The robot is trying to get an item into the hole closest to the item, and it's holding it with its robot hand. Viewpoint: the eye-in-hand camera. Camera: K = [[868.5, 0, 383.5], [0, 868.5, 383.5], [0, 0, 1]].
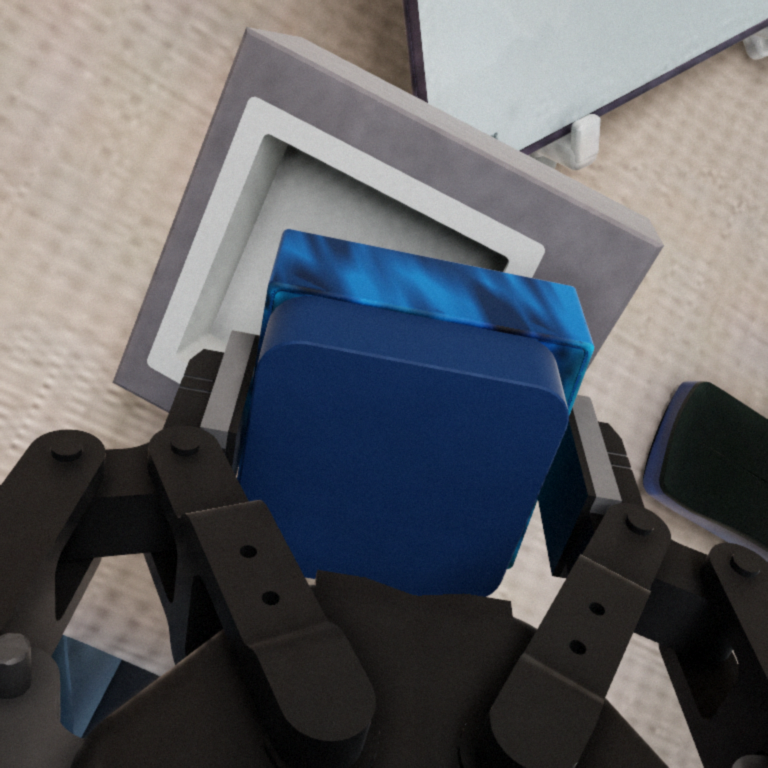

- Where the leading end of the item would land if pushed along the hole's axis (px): [417, 357]
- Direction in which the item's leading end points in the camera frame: [0.02, -0.57, 0.82]

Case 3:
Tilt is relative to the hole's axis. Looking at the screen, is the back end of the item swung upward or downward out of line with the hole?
downward

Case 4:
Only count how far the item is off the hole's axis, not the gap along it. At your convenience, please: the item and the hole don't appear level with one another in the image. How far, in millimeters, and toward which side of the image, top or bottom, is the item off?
Toward the bottom, 10 mm

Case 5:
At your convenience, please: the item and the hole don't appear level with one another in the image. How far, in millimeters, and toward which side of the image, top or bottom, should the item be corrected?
Toward the top, 10 mm
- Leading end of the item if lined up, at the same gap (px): [317, 334]

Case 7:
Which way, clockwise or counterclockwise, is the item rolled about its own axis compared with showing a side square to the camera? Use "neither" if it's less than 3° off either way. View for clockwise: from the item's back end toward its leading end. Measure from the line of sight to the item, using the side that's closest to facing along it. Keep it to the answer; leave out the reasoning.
Clockwise
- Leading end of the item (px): [404, 378]

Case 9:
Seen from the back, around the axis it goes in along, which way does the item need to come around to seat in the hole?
Clockwise

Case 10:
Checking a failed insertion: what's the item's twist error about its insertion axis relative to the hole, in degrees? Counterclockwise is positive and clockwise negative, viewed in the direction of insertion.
12°
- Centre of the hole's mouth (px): [336, 316]
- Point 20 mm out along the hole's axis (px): [314, 336]
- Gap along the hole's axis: 18 mm
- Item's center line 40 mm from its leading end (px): [404, 493]

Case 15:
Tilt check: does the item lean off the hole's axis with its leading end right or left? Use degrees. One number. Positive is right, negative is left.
-10

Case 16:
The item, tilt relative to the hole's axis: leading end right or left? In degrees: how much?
Left, 10°
